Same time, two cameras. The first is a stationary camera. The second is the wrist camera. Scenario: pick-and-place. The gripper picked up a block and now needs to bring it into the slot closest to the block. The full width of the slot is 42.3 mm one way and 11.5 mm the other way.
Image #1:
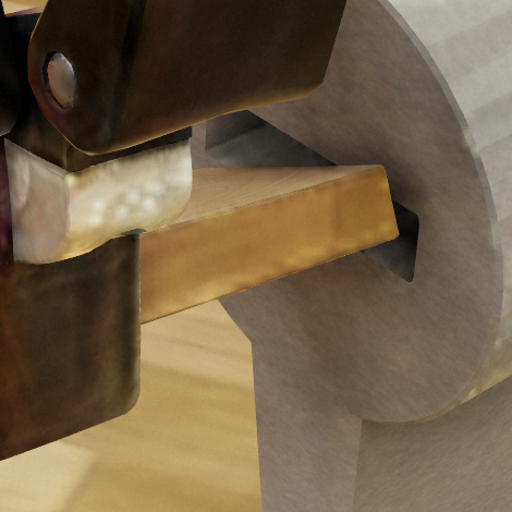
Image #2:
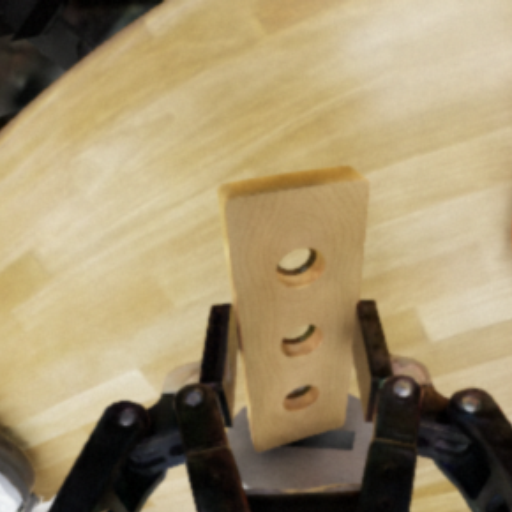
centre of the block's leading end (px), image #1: x=299, y=199
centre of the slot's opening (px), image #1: x=307, y=183
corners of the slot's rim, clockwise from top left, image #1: x=204, y=82, x=419, y=216, x=415, y=288, x=205, y=153
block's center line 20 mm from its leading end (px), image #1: x=180, y=236
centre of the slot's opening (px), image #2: x=306, y=437
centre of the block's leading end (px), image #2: x=299, y=432
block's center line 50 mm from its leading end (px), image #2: x=297, y=348
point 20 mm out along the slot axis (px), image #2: x=306, y=404
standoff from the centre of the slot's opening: 4.2 mm
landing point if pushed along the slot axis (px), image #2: x=299, y=438
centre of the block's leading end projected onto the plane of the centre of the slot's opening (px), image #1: x=323, y=187
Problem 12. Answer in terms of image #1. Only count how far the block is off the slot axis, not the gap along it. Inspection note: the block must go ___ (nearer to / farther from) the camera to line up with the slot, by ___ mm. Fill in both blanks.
Farther from, 2.8 mm
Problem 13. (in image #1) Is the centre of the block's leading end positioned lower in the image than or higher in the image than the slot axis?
lower
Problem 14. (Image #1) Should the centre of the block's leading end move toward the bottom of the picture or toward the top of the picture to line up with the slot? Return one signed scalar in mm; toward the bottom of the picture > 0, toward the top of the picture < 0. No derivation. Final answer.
-1.4
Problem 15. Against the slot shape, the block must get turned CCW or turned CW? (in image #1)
CW
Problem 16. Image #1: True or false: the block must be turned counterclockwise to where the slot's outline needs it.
False
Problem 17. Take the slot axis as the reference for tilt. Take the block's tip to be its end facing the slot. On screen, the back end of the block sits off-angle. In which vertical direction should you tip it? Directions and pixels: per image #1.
Down
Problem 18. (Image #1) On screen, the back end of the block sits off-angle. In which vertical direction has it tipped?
Up
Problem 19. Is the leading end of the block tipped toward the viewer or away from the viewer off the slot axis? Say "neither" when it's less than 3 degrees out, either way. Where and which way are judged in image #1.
away
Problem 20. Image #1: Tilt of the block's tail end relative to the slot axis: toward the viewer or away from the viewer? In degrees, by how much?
toward, 4 degrees
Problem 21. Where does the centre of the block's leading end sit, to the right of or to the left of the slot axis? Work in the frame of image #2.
left
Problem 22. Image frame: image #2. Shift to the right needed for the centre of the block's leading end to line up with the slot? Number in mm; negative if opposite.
3.1
